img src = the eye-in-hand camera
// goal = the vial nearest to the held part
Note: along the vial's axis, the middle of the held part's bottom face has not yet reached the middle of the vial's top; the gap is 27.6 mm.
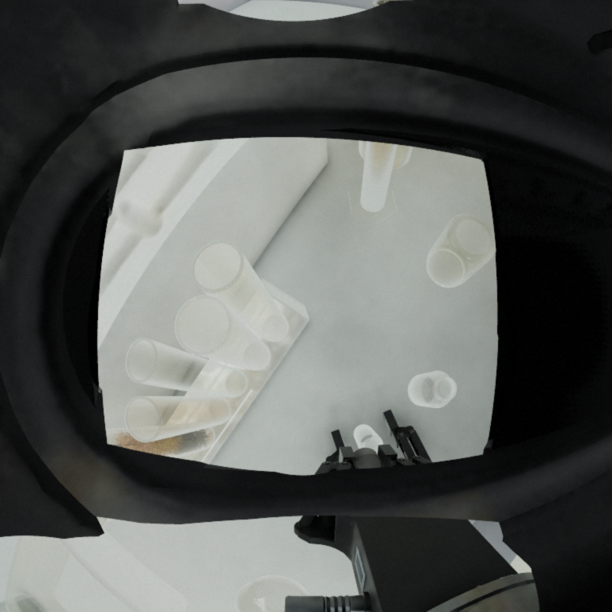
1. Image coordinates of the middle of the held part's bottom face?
(363, 460)
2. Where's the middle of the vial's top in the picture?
(372, 448)
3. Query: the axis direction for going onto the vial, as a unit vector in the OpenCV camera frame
[0.09, 0.27, 0.96]
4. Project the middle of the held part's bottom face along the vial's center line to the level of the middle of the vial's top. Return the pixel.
(360, 452)
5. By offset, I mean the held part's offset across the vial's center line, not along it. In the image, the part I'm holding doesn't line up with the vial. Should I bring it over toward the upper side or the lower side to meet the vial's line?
upper
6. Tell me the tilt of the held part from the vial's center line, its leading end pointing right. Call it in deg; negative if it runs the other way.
-6
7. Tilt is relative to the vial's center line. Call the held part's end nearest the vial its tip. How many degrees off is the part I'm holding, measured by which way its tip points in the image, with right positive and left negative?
-6°
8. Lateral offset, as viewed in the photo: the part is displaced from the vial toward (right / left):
Left
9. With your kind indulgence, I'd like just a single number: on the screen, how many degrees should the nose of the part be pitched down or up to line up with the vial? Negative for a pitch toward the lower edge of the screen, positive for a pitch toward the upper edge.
-13°
